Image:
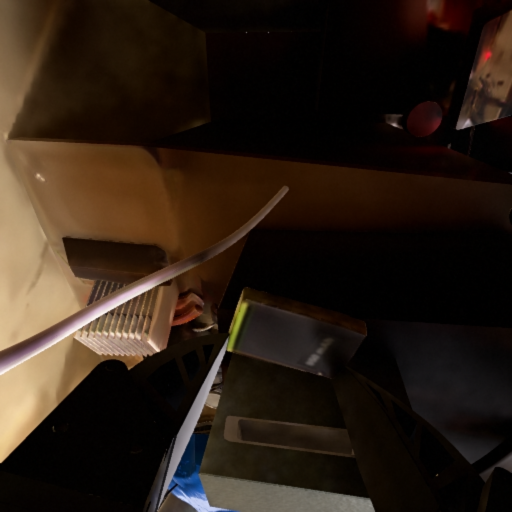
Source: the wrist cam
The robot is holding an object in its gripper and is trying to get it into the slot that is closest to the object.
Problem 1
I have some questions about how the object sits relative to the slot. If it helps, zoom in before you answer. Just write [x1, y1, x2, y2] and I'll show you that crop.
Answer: [160, 240, 420, 500]
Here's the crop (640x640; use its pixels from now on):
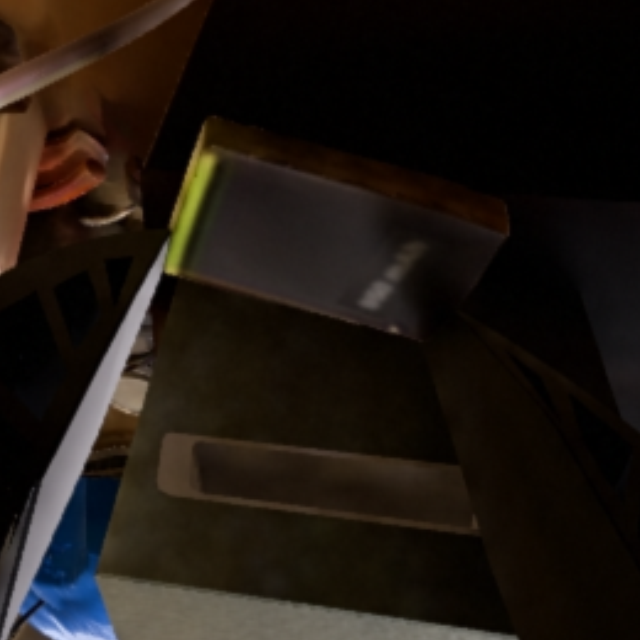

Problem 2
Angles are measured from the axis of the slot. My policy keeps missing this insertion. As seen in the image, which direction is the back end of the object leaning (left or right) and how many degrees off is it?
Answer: Right, 15.1 degrees

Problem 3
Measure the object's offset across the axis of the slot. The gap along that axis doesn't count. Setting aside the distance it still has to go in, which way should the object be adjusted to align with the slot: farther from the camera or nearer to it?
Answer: Nearer

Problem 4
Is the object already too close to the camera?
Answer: No

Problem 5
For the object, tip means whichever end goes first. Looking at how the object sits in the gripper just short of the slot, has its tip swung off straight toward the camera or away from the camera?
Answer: Its tip has swung 3.8° away from the camera.

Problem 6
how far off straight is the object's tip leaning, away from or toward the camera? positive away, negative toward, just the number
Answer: +3.8°

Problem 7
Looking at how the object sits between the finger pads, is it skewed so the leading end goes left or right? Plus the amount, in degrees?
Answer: right, 2.7°

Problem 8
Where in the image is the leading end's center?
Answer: [298, 299]

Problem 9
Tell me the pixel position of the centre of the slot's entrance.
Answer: [333, 482]

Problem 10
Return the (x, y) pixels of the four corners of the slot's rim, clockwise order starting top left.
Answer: [194, 440], [484, 474], [493, 531], [183, 490]

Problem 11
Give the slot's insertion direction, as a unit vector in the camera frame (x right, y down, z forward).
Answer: [0.07, 0.87, 0.50]

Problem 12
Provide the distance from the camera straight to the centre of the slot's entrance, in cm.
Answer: 17.3 cm

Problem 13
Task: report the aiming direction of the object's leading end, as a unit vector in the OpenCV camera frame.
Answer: [-0.19, 0.81, 0.56]

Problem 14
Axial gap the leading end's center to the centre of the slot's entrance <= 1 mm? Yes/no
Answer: no

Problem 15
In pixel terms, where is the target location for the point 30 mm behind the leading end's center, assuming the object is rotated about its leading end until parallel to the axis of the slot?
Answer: [294, 186]

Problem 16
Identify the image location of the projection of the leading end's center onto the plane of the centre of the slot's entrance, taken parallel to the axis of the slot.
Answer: [302, 408]

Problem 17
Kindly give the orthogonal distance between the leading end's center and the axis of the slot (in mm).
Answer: 17.1 mm

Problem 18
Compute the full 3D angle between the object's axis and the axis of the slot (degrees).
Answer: 15.6°
